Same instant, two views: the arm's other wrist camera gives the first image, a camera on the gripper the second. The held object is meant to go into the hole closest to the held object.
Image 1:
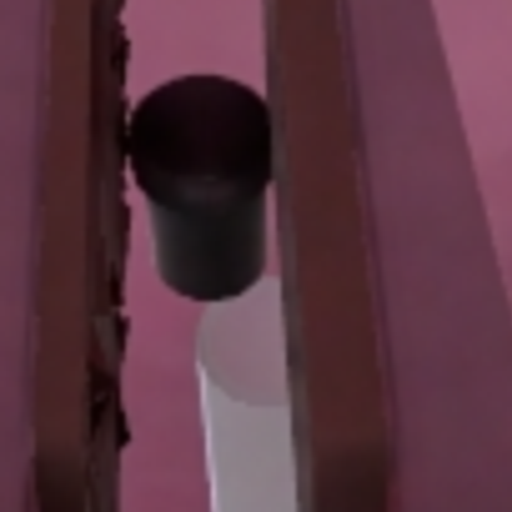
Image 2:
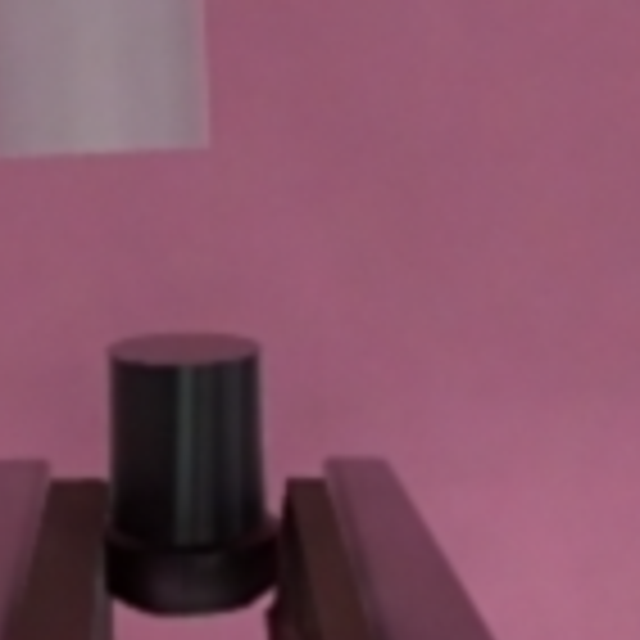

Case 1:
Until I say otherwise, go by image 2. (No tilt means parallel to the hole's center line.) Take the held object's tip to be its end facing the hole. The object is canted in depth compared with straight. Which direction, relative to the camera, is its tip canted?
Toward the camera
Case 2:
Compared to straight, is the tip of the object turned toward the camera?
Yes
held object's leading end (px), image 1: (210,254)
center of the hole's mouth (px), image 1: (271,340)
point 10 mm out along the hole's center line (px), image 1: (264,244)
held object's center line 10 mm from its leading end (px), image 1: (201,141)
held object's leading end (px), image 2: (183,347)
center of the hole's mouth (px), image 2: (98,151)
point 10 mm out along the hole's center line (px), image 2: (110,370)
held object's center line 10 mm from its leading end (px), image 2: (189,553)
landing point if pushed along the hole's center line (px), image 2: (174,148)
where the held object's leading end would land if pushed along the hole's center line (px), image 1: (219,341)
